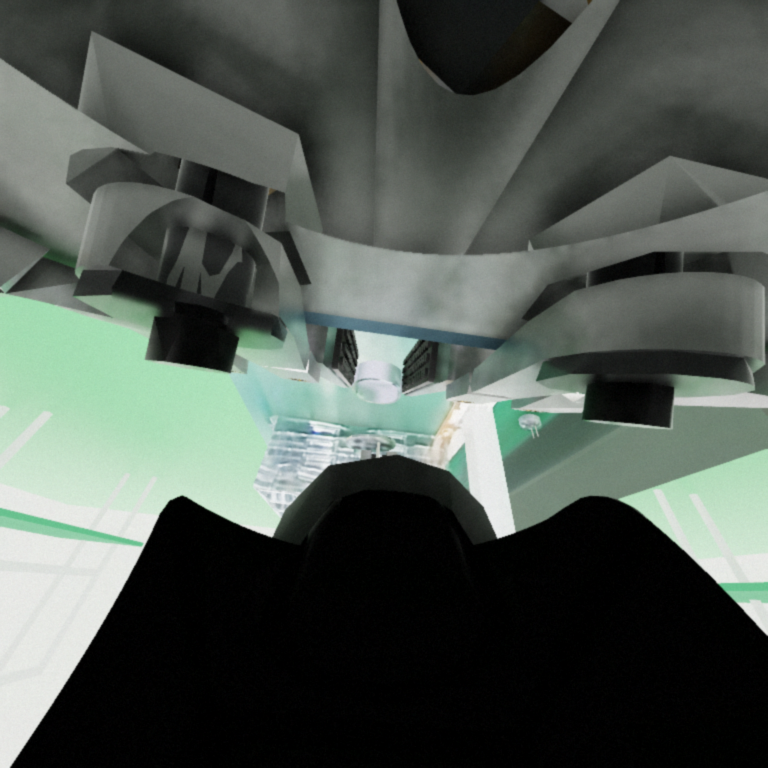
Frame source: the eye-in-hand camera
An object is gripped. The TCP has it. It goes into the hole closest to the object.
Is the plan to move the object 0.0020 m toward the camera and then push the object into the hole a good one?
No. Tilt the object's tail end 3.7° left and 3.8° toward the camera, pivoting on its leading end. Then make that move, and guide it straight in.
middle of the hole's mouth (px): [376, 391]
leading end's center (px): [370, 442]
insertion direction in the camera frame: [0.08, -0.79, 0.61]
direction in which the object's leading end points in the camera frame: [0.03, -0.83, 0.55]
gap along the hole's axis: 0.0288 m
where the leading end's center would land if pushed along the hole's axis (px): [376, 393]
